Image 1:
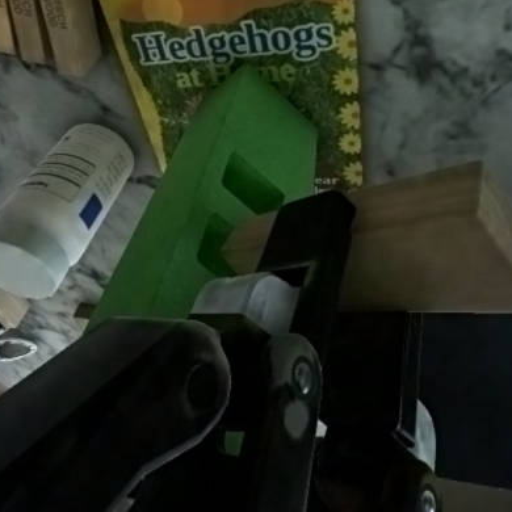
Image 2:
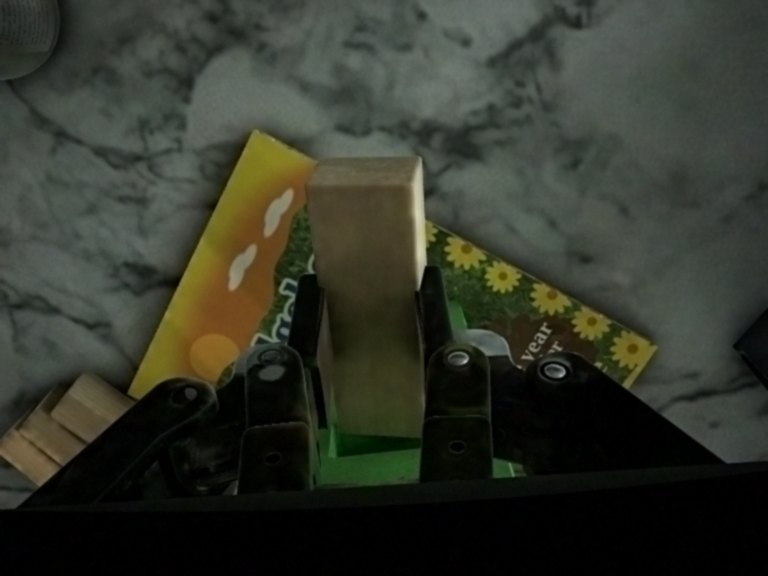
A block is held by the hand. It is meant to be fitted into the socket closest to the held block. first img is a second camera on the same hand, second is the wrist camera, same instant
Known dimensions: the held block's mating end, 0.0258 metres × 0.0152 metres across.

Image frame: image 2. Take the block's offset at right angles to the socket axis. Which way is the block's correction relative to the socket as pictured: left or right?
Left
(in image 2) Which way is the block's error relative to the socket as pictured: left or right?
Right
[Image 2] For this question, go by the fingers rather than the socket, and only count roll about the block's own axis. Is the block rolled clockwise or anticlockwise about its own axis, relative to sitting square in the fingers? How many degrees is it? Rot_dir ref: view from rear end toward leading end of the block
11 deg clockwise
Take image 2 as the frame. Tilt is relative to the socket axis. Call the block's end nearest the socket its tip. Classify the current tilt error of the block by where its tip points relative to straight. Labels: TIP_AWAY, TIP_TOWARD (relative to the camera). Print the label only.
TIP_AWAY
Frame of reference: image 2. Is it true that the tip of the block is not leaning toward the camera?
Yes
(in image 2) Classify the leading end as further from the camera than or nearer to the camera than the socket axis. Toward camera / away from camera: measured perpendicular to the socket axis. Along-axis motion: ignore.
Nearer
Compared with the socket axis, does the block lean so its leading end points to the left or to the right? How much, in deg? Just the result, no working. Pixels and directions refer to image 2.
1 deg left
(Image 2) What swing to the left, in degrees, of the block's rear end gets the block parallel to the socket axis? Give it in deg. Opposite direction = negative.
1
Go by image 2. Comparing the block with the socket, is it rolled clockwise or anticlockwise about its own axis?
Clockwise
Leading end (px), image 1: (253, 264)
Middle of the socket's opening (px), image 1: (238, 260)
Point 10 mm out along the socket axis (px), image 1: (259, 250)
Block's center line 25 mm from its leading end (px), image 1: (312, 255)
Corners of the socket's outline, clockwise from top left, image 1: (212, 208), (275, 260), (267, 315), (194, 260)
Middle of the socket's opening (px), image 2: (383, 434)
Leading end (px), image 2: (386, 419)
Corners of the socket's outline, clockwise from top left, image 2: (331, 423), (434, 411), (440, 445), (327, 459)
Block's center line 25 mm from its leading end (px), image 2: (378, 347)
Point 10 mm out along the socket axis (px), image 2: (379, 403)
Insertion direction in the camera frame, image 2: [0.13, 0.94, 0.31]
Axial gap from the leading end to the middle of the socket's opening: 6.0 mm
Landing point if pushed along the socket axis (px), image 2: (389, 438)
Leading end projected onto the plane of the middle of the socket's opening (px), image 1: (240, 270)
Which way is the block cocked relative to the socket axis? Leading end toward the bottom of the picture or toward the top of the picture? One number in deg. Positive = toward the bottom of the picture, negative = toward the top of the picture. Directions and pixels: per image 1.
-10
